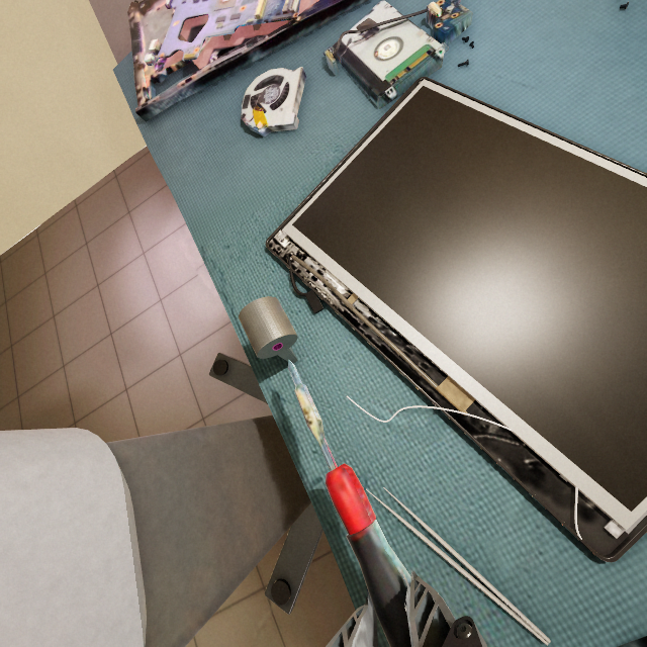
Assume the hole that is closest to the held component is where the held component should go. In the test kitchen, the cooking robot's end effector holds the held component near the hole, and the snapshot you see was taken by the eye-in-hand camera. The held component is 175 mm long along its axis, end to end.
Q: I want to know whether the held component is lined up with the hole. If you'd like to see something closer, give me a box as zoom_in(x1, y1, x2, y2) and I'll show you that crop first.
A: zoom_in(230, 310, 340, 420)
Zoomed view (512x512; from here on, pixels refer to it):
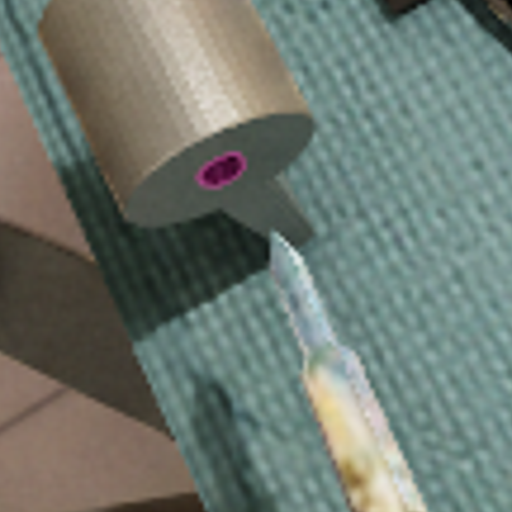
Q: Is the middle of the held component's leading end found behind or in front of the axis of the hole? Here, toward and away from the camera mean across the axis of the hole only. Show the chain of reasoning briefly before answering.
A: Leading end at [272, 233], hole at [222, 171]
Gap along the axis ≈ 10.7 mm
Pushed straight in, it lands at [240, 172]
Its miss has a component of 8.8 px away from the viewer
Scale that way ≈ 2.3 px/mm
Offset = 8.8 / 2.3 = 3.8 mm
=> Behind
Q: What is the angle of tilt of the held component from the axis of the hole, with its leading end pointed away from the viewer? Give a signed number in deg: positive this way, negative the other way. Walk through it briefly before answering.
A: If it were straight, the held component would be seen about 73° from end-on
It's seen about 68° from end-on
Its rear end leans 73 - 68 = 5° toward the viewer, so its leading end points away from the viewer
=> 5
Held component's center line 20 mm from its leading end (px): [332, 353]
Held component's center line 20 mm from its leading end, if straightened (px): [334, 355]
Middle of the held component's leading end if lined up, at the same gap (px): [254, 234]
